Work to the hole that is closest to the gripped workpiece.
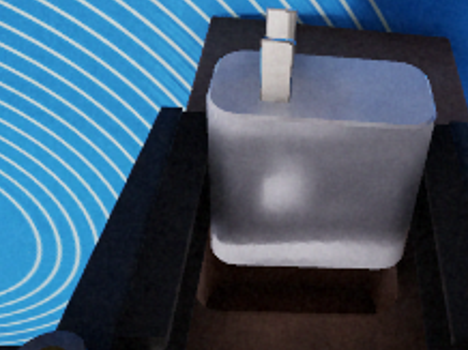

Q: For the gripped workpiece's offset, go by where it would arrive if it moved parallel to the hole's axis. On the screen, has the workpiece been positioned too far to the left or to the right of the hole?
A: It has been positioned too far to the right.
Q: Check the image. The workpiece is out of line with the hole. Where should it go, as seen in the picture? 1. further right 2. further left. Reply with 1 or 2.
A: 2
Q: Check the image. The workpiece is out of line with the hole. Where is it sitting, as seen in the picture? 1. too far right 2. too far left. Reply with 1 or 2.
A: 1
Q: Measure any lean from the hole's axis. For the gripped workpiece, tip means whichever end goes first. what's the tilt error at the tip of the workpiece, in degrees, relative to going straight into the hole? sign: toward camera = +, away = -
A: +4°
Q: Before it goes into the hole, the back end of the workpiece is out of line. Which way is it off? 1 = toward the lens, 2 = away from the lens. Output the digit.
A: 2
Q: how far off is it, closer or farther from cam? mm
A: farther, 10.0 mm
